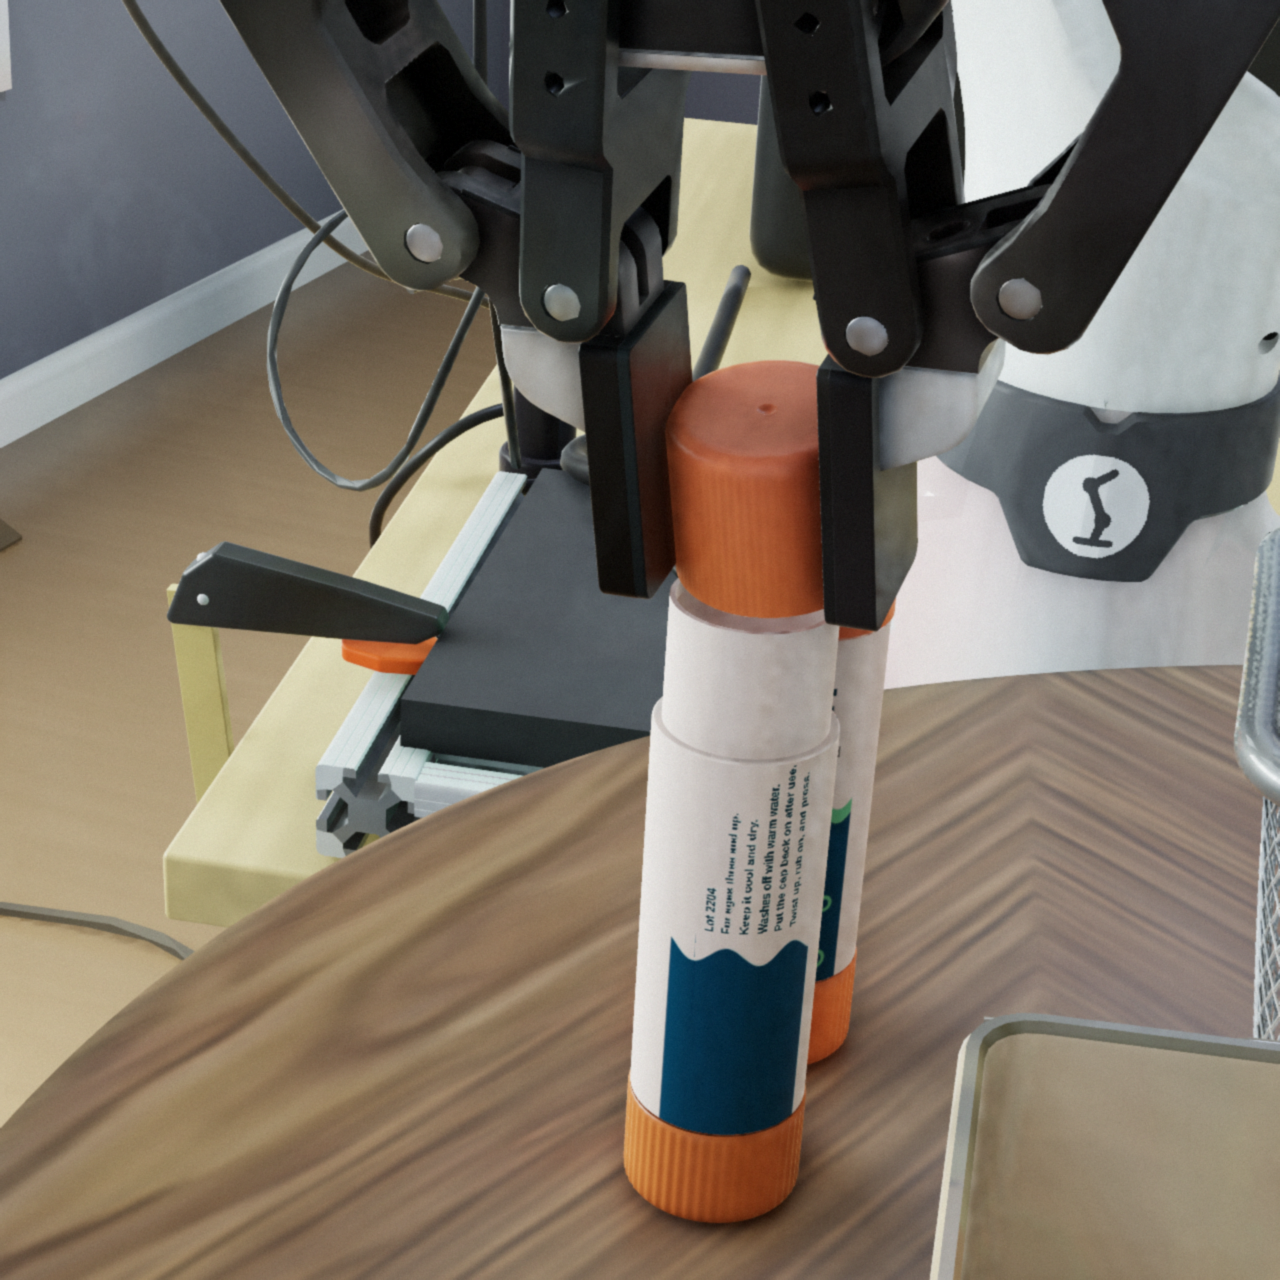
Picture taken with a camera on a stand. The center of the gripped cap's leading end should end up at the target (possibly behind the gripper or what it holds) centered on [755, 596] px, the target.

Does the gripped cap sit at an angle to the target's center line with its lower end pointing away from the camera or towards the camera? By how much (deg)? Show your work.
If it were straight, the gripped cap would be seen about 67° from end-on
It's seen about 55° from end-on
Its top leans 67 - 55 = 12° towards the camera, so its lower end points away from the camera
=> away, 12°

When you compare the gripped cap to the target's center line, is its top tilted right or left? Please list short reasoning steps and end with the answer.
Lower end at [775, 559]
20 mm back along its center line: [768, 436]
If it were straight, that would be at [787, 423]
The difference has a component of 17.9 px left
At about 7.48 px/mm, that's 17.9 / 7.48 = 2.4 mm
Its top leans asin(2.4 / 20) = 7° that way, so its lower end points right
=> left

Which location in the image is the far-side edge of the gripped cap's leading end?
[777, 503]

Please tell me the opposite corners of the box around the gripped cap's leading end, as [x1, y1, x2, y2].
[675, 503, 876, 619]

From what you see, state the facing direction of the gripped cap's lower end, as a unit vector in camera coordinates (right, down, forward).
[0.08, 0.80, 0.60]

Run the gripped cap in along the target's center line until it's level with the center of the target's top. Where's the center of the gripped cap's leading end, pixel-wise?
[772, 597]
